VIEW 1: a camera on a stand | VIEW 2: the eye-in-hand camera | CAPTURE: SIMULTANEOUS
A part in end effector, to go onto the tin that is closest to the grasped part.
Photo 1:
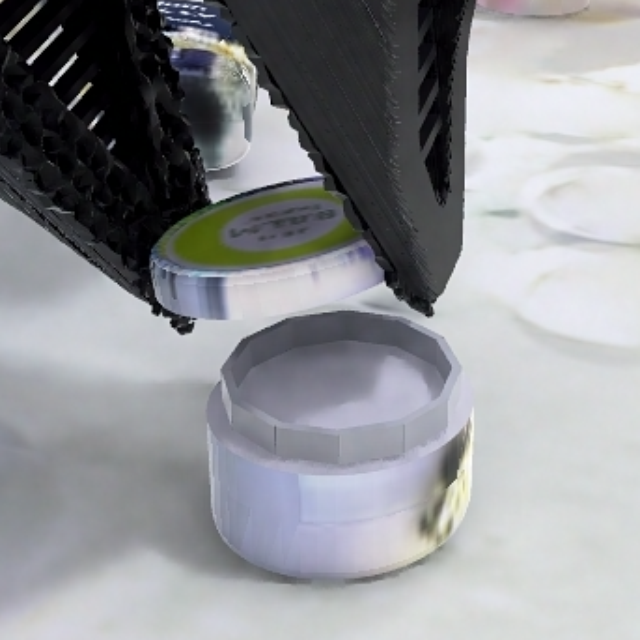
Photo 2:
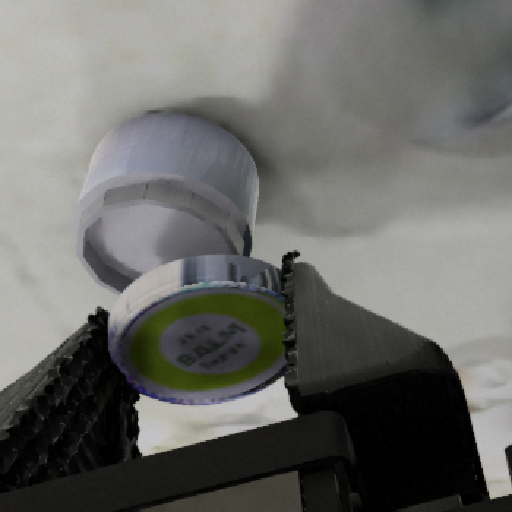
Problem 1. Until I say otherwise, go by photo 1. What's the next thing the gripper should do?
Swing the part's tail end 10° to the right and 6° toward the viewer, pivoting on its leading end. Move the part 7 mm to the right and 11 mm toward the viewer. Then slide it straight on.
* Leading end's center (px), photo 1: (296, 261)
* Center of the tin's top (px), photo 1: (342, 367)
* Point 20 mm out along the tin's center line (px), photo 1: (341, 247)
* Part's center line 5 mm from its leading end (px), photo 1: (289, 231)
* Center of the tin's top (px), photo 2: (158, 257)
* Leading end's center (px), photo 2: (208, 322)
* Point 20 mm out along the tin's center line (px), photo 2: (141, 334)
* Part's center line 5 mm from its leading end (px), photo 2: (209, 341)
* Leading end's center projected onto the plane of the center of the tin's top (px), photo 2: (215, 276)
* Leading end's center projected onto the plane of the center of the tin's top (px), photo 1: (298, 331)
